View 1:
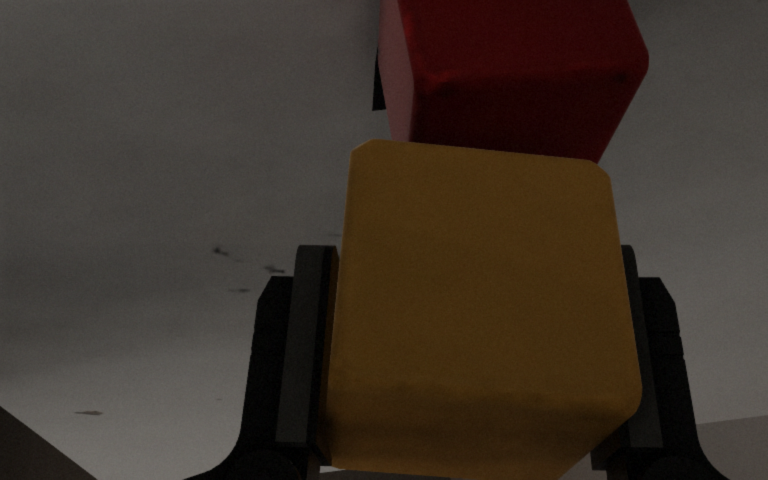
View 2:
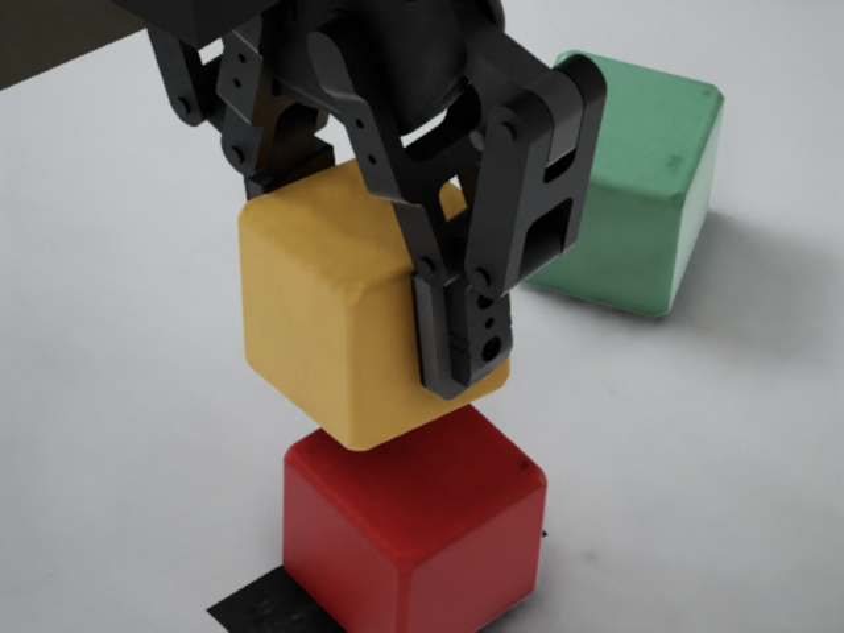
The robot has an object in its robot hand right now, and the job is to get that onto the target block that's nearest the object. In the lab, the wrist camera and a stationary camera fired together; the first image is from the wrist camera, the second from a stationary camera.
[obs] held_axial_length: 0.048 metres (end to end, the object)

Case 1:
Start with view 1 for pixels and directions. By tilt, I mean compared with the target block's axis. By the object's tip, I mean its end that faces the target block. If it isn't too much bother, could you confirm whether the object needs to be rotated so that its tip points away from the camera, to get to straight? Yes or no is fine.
No
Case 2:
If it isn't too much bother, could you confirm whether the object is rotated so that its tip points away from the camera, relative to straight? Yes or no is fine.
Yes
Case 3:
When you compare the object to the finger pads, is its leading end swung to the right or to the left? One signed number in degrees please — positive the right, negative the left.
+1.0
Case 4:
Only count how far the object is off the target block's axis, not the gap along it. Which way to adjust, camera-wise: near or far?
Far.
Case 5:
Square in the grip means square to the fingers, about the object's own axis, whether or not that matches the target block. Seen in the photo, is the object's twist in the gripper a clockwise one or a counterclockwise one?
It's a clockwise twist.
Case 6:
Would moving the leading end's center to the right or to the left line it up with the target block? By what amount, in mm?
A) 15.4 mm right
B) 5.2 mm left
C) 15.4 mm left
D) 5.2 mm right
A
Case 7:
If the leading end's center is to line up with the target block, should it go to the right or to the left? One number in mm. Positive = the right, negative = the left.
+15.4
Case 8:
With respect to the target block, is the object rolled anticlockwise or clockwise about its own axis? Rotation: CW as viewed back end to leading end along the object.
clockwise
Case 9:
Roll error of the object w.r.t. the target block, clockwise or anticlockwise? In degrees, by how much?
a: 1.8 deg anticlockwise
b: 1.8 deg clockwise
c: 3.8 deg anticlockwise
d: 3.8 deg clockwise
d
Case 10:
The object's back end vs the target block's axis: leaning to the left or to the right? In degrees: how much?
9.3 deg left
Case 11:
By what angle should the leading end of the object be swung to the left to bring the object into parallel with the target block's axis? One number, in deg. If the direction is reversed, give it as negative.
+9.3
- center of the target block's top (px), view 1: (515, 144)
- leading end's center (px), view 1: (459, 217)
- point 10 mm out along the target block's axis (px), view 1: (526, 182)
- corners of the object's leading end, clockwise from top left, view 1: (353, 131), (610, 157), (539, 282), (341, 264)
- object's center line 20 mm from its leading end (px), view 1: (460, 302)
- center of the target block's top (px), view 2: (416, 460)
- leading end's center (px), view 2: (377, 376)
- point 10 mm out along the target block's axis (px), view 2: (417, 434)
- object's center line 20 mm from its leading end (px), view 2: (375, 309)
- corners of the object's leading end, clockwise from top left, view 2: (242, 365), (398, 298), (513, 387), (354, 459)
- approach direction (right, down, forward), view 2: [-0.04, 0.67, 0.74]
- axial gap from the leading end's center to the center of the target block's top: 16.7 mm
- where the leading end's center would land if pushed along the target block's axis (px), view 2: (375, 420)
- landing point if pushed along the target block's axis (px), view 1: (444, 151)
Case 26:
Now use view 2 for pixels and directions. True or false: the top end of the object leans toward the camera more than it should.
False
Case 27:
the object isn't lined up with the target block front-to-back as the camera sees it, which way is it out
back, away from the camera
